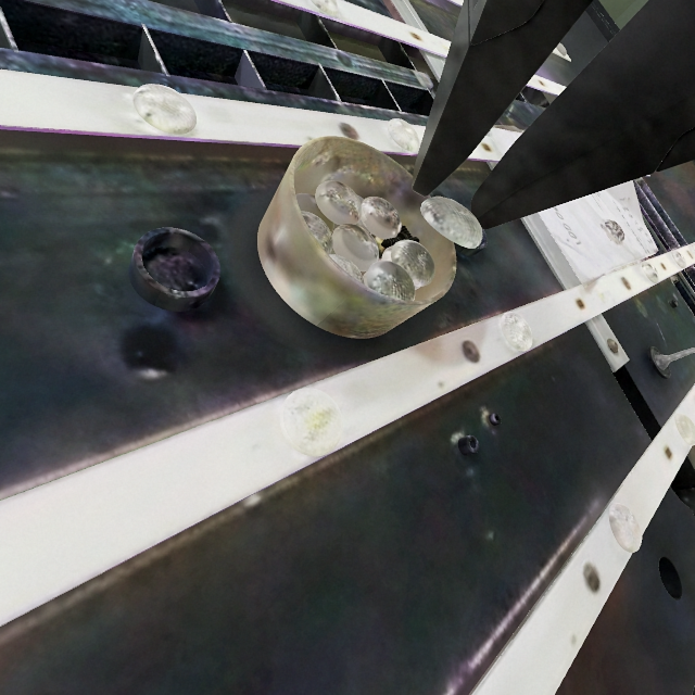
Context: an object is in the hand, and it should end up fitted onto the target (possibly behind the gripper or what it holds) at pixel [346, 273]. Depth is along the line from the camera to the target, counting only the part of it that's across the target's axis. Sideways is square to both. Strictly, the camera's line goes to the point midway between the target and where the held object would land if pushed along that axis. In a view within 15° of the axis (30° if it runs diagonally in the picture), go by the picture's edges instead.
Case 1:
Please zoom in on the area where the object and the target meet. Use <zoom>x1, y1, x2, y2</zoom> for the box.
<zoom>290, 100, 560, 370</zoom>
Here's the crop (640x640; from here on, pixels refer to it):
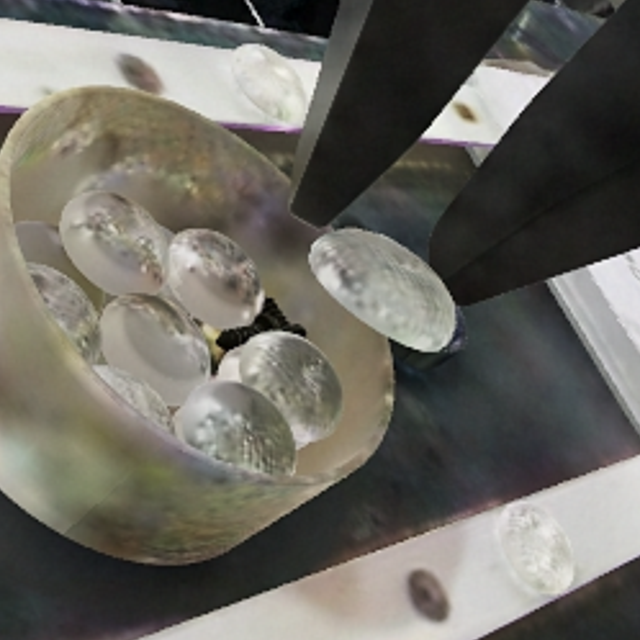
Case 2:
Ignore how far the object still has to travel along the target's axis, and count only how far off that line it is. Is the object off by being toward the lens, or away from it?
Away from the lens, 4.7 mm.
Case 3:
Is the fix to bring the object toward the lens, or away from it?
Toward the lens, 4.7 mm.
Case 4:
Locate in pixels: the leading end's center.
(376, 299)
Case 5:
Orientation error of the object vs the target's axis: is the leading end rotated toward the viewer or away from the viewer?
Toward
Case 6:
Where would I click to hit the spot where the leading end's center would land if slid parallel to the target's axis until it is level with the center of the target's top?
(206, 449)
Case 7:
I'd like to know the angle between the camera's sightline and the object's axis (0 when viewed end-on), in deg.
74°
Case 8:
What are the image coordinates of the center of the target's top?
(132, 411)
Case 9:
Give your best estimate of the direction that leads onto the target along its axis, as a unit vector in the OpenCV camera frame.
[-0.53, 0.41, 0.75]
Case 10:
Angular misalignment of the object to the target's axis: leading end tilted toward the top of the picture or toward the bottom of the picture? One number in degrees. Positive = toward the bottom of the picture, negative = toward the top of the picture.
12
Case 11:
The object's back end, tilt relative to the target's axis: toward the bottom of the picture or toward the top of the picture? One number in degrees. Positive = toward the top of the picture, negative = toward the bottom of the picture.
12
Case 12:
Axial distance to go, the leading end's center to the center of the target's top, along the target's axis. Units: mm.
28.0 mm
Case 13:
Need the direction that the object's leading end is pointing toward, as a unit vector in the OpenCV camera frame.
[-0.47, 0.66, 0.59]
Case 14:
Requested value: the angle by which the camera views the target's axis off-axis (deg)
48°
